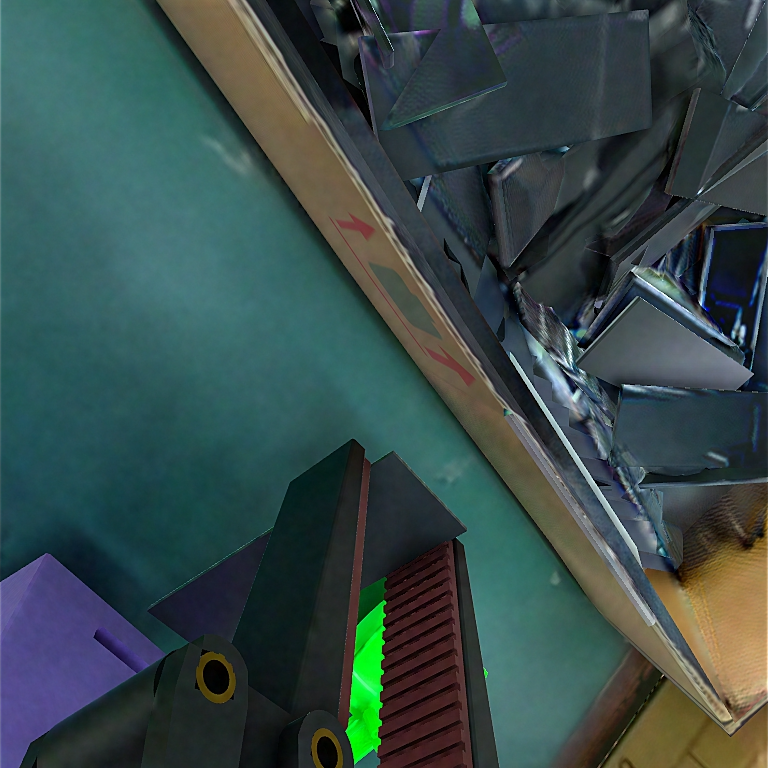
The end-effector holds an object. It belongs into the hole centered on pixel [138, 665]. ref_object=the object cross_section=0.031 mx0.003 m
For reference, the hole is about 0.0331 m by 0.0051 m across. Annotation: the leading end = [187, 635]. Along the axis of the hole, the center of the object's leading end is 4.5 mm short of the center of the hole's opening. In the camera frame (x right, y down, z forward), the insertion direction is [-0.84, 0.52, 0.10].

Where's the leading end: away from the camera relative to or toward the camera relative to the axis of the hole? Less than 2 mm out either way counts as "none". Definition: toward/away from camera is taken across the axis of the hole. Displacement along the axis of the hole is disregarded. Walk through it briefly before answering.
Leading end at [187, 635], hole at [138, 665]
Gap along the axis ≈ 4.5 mm
Pushed straight in, it lands at [175, 642]
Its miss has a component of 42.8 px away from the camera
Scale that way ≈ 2.19 px/mm
Offset = 42.8 / 2.19 = 19.5 mm
Answer: Away
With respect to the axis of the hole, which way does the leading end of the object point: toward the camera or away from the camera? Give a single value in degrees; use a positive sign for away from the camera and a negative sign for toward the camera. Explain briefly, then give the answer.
If it were straight, the object would be seen about 58° from end-on
It's seen about 45° from end-on
Its tail end leans 58 - 45 = 13° toward the camera, so its leading end points away from the camera
Answer: 13
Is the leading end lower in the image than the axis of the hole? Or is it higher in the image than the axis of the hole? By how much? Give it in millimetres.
0.3 mm higher
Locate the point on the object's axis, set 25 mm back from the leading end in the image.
[244, 601]
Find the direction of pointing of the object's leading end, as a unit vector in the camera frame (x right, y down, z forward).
[-0.78, 0.54, 0.33]
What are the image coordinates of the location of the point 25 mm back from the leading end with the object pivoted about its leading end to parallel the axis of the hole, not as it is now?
[254, 595]
